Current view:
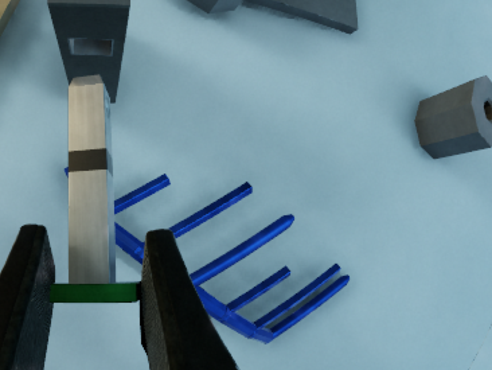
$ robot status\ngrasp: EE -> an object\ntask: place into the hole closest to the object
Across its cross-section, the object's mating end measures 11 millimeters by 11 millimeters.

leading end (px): (89, 81)
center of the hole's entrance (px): (91, 47)
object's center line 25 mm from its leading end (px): (91, 158)
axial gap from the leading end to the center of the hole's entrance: 10.6 mm
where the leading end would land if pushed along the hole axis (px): (90, 50)
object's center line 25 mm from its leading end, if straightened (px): (85, 161)
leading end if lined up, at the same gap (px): (89, 79)
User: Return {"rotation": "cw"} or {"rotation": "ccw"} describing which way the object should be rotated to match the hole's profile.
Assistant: {"rotation": "cw"}
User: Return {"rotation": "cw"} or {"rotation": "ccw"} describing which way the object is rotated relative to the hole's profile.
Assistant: {"rotation": "ccw"}
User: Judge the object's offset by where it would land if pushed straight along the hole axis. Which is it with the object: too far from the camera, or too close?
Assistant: Too far from the camera, 2.5 mm.
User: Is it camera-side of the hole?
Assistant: No.
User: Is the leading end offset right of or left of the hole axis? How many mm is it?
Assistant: 0.1 mm left
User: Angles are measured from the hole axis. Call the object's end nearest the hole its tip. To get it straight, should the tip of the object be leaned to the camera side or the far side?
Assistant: Lean it 11° to the camera side.
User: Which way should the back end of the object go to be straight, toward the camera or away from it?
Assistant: Away from the camera, by 11°.
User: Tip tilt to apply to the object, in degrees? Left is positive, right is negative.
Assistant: -4°
